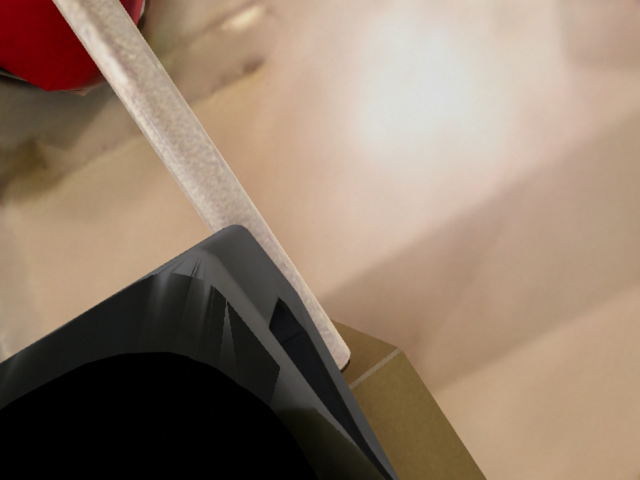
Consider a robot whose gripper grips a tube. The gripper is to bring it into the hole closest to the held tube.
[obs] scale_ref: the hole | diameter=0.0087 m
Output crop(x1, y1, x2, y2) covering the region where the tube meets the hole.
crop(290, 300, 430, 440)
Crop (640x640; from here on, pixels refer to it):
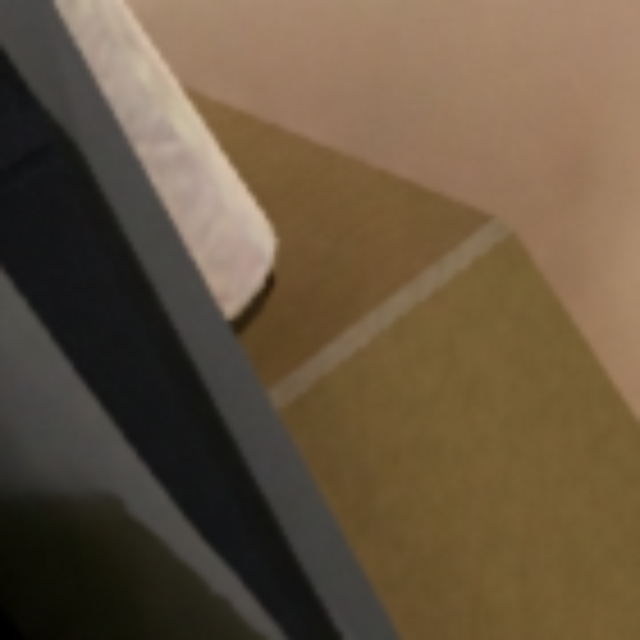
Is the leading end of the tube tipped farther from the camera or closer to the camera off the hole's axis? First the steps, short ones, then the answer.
If it were straight, the tube would be seen about 72° from end-on
It's seen about 68° from end-on
Its rear end leans 72 - 68 = 4° closer to the camera, so its leading end points farther from the camera
Final answer: farther
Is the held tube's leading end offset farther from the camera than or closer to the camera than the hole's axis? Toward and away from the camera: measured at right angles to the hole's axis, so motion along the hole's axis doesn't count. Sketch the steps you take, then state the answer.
Leading end at [192, 303], hole at [162, 344]
Gap along the axis ≈ 1.5 mm
Pushed straight in, it lands at [218, 342]
Its miss has a component of 30.4 px closer to the camera
Scale that way ≈ 9.85 px/mm
Offset = 30.4 / 9.85 = 3.1 mm
Final answer: closer
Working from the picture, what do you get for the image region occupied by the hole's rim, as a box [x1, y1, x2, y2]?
[52, 262, 273, 429]
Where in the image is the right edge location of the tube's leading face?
[282, 240]
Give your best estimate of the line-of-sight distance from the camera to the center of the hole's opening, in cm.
10.9 cm
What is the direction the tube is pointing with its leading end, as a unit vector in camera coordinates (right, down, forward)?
[0.53, 0.82, 0.23]
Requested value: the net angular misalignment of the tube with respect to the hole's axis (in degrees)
5°
